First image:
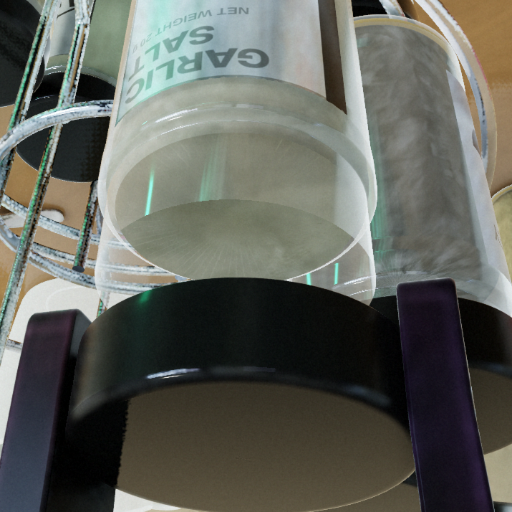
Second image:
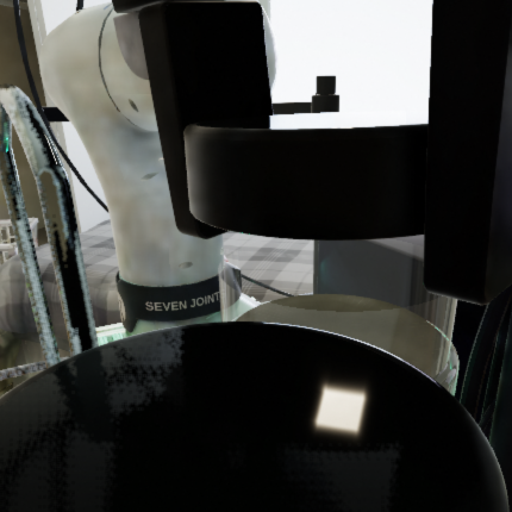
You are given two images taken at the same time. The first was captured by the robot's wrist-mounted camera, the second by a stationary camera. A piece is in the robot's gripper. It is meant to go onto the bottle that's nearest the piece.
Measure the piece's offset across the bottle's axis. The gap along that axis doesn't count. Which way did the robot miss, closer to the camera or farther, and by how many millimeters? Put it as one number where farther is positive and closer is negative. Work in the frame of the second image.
-2.7 mm

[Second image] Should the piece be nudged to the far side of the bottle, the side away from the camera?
Yes
